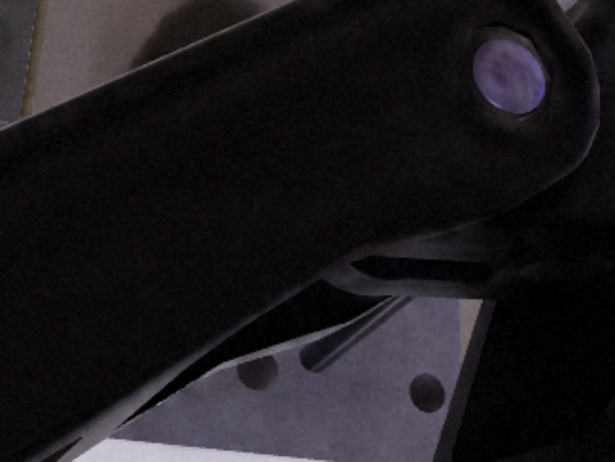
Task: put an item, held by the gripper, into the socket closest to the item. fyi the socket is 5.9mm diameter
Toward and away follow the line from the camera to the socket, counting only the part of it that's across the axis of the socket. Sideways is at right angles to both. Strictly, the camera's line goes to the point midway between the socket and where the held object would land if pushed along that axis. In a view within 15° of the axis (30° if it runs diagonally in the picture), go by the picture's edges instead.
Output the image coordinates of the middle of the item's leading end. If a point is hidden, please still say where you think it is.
(312,358)
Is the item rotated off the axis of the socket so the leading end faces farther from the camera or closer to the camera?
farther
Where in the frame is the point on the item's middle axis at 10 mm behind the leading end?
(341,334)
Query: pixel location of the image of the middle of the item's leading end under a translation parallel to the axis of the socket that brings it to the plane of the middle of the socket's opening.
(298,370)
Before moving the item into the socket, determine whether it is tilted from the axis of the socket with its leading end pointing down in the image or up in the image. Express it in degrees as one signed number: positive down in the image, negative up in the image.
0
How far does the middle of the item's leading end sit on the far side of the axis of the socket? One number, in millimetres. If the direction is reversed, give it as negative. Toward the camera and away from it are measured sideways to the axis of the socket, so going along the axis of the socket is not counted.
4.5
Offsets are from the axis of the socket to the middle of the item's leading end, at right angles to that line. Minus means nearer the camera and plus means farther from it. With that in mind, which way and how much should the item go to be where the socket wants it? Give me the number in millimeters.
-4.5 mm
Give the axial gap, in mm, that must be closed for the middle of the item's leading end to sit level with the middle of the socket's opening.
4.6 mm
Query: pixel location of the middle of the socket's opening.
(257,369)
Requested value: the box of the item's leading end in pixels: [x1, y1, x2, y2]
[296, 342, 328, 375]
